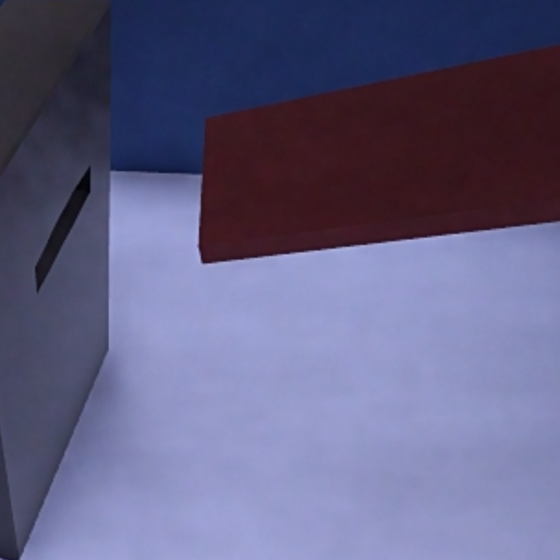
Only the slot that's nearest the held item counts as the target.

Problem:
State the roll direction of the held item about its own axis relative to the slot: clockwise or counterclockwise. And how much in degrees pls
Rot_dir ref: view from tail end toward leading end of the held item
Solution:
10° counterclockwise
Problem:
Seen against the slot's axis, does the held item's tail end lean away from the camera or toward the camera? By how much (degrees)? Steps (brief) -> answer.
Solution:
If it were straight, the held item would be seen about 83° from end-on
It's seen about 83° from end-on
Its tail end leans 83 - 83 = 0°
=> 0°
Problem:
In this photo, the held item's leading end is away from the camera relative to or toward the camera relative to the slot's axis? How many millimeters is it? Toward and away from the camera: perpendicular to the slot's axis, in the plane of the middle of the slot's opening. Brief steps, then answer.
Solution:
Leading end at (203, 187), slot at (64, 224)
Gap along the axis ≈ 21.7 mm
Pushed straight in, it lands at (64, 174)
Its miss has a component of 7.6 px toward the camera
Scale that way ≈ 1.67 px/mm
Offset = 7.6 / 1.67 = 4.6 mm
=> 4.6 mm toward
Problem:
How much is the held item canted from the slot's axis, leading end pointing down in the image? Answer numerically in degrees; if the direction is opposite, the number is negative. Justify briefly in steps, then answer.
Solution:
Leading end at (203, 187)
30 mm back along its center line: (440, 147)
If it were straight, that would be at (433, 209)
The difference has a component of 63.5 px up in the image
At about 7.97 px/mm, that's 63.5 / 7.97 = 8.0 mm
Its tail end leans asin(8.0 / 30) = 15° that way, so its leading end points down in the image
=> 15
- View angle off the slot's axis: 74°
